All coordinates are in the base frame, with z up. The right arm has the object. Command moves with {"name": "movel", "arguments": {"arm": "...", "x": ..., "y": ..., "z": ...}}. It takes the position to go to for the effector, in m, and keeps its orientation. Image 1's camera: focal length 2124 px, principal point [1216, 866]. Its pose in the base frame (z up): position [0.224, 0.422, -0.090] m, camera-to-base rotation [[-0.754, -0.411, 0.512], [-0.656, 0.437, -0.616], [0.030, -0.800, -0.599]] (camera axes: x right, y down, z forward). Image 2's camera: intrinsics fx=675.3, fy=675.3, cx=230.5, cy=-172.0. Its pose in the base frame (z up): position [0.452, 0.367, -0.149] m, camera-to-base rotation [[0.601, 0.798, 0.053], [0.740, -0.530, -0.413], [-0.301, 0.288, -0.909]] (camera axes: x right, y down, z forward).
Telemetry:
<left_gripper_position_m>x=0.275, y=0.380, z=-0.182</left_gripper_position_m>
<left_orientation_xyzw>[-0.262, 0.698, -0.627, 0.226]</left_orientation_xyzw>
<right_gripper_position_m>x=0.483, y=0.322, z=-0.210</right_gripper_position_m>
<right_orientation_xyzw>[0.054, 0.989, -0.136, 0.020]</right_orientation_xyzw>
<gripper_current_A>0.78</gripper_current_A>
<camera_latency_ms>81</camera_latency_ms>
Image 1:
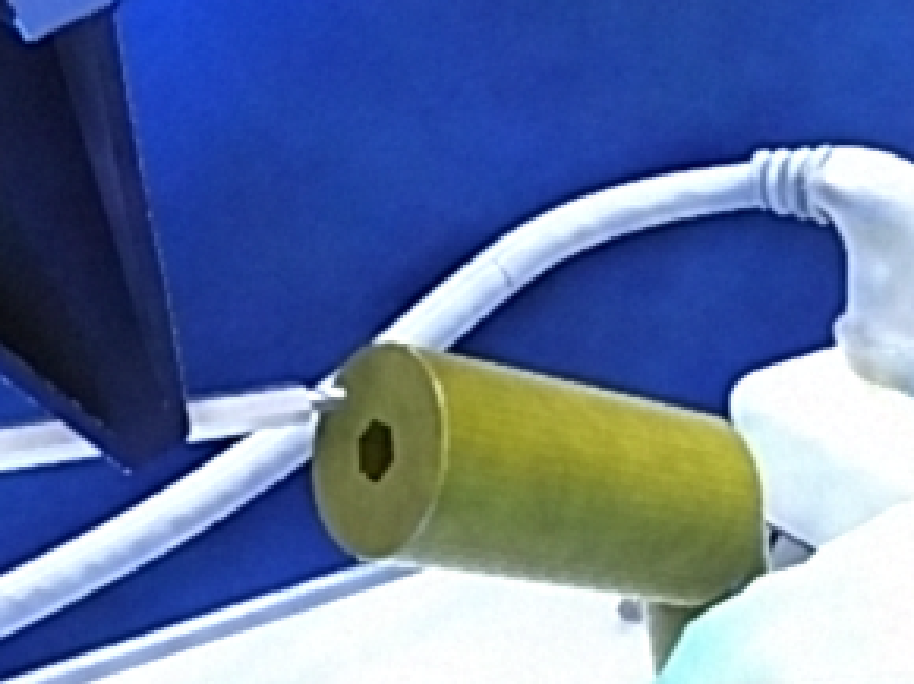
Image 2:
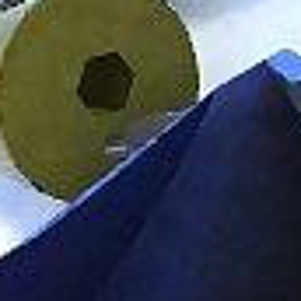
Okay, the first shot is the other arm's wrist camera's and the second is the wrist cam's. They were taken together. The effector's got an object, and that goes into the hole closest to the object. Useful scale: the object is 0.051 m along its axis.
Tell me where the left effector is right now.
x=0.275, y=0.380, z=-0.182

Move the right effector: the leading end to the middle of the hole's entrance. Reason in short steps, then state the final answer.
Now at x=0.483, y=0.322, z=-0.210
Move by x=-0.006, y=0.000, z=-0.006
x: 0.483 - 0.006 = 0.477
y: 0.322 + 0.000 = 0.322
z: -0.210 - 0.006 = -0.216
Answer: {"name": "movel", "arguments": {"arm": "right", "x": 0.477, "y": 0.322, "z": -0.216}}

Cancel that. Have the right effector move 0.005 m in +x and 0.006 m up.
{"name": "movel", "arguments": {"arm": "right", "x": 0.488, "y": 0.322, "z": -0.204}}
